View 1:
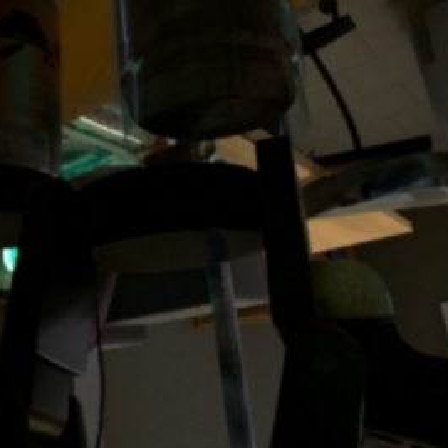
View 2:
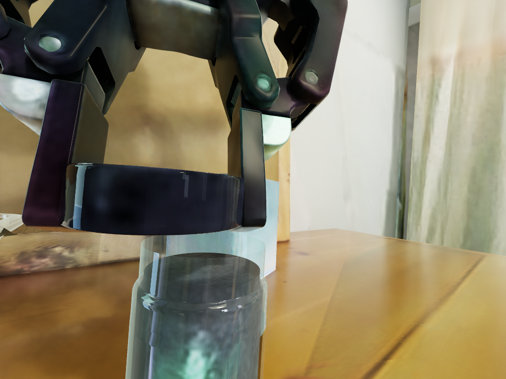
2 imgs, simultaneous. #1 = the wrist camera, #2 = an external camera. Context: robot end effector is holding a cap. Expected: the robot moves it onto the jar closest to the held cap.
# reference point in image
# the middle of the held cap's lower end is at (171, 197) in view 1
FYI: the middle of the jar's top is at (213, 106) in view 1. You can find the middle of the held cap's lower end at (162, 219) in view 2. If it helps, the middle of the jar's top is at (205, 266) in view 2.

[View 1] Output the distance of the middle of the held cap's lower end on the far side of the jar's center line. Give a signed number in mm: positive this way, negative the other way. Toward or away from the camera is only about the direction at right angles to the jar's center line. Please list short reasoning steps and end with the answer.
View 1: leading end at (171, 197), jar at (213, 106)
View 2: leading end at (162, 219), jar at (205, 266)
Let g be the gap along the axis, d the offset away from view 1's camera, and s the offset to the right in view 1
s ≈ -11.3 mm
In view 1 it looks 19.0 mm out along the axis: 0.89 g + 0.46 d + 0.03 s = 19.0
In view 2 it looks 12.5 mm out along the axis: 0.95 g - 0.3 d - 0.03 s = 12.5
Solving: g = 16.2 mm, d = 10.7 mm
=> 10.7
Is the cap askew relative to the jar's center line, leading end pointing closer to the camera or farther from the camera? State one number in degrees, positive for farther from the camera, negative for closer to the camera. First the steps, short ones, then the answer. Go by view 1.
If it were straight, the cap would be seen about 72° from end-on
It's seen about 73° from end-on
Its rear end leans 73 - 72 = 1° farther from the camera, so its leading end points closer to the camera
=> -1
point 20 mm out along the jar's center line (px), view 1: (224, 192)
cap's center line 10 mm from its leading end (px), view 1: (176, 240)
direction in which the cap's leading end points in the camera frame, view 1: [-0.11, -0.93, 0.35]
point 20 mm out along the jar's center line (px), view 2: (209, 206)
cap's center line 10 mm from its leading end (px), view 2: (165, 184)
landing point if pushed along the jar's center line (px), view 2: (158, 277)
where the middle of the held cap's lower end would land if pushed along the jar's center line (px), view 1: (165, 132)
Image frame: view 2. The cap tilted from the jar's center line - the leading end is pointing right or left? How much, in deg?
0°
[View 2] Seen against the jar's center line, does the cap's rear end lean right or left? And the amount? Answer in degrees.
0°
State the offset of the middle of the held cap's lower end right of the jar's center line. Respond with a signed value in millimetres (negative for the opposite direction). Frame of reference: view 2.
-13.2
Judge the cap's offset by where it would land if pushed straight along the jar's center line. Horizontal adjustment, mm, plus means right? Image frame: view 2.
13.2 mm
